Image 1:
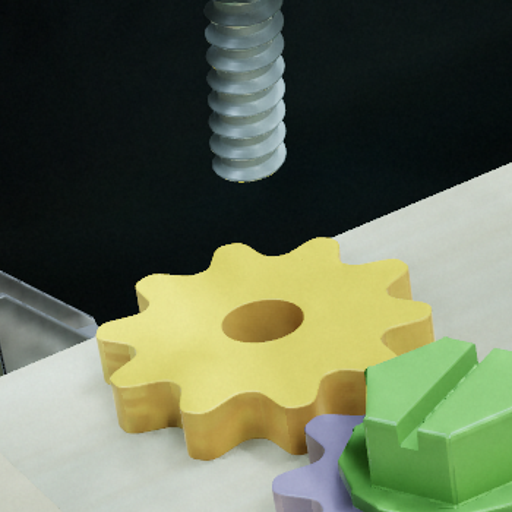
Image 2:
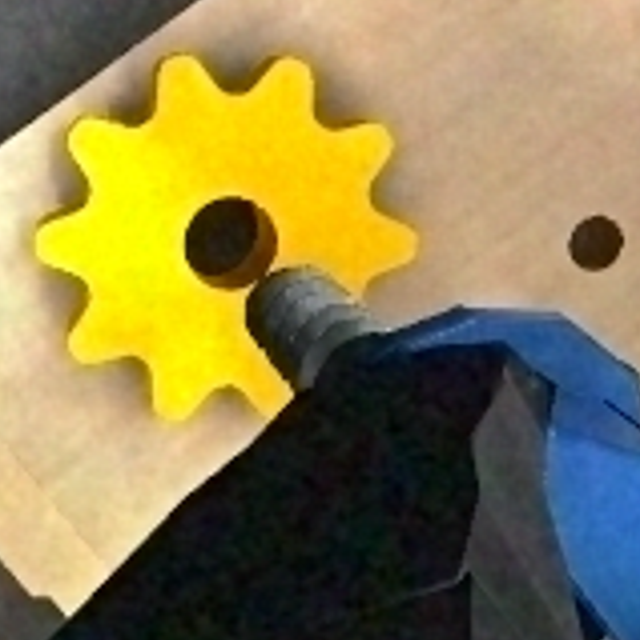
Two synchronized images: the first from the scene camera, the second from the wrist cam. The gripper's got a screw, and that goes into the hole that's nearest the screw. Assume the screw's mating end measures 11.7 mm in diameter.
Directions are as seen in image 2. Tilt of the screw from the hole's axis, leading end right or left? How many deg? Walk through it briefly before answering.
Leading end at (286, 308)
10 mm back along its center line: (316, 341)
If it were straight, that would be at (305, 328)
The difference has a component of 11.2 px right
At about 9.0 px/mm, that's 11.2 / 9.0 = 1.2 mm
Its back end leans asin(1.2 / 10) = 7° that way, so its leading end points left
So: 7° left
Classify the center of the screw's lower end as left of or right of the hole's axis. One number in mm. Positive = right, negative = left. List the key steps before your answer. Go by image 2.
Leading end at (286, 308), hole at (230, 244)
Gap along the axis ≈ 29.3 mm
Pushed straight in, it lands at (243, 263)
Its miss has a component of 12.6 px right
Scale that way ≈ 6.99 px/mm
Offset = 12.6 / 6.99 = 1.8 mm
So: +1.8
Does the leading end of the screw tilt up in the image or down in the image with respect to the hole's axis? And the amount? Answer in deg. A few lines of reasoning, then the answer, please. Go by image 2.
Leading end at (286, 308)
10 mm back along its center line: (316, 341)
If it were straight, that would be at (305, 328)
The difference has a component of 13.6 px down in the image
At about 8.87 px/mm, that's 13.6 / 8.87 = 1.5 mm
Its back end leans asin(1.5 / 10) = 9° that way, so its leading end points up in the image
So: 9° up
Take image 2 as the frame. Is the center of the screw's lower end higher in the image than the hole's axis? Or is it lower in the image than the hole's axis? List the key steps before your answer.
Leading end at (286, 308), hole at (230, 244)
Gap along the axis ≈ 29.3 mm
Pushed straight in, it lands at (243, 263)
Its miss has a component of 19.7 px down in the image
Scale that way ≈ 6.93 px/mm
Offset = 19.7 / 6.93 = 2.8 mm
So: Lower
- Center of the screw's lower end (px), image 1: (247, 166)
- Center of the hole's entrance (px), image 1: (262, 320)
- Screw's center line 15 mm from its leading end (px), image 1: (244, 86)
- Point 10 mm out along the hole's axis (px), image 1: (254, 266)
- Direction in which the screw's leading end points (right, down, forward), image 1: [-0.01, 0.76, 0.65]
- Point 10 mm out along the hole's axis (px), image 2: (243, 256)
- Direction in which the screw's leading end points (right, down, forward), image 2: [-0.25, -0.35, 0.90]
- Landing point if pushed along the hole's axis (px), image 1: (272, 328)
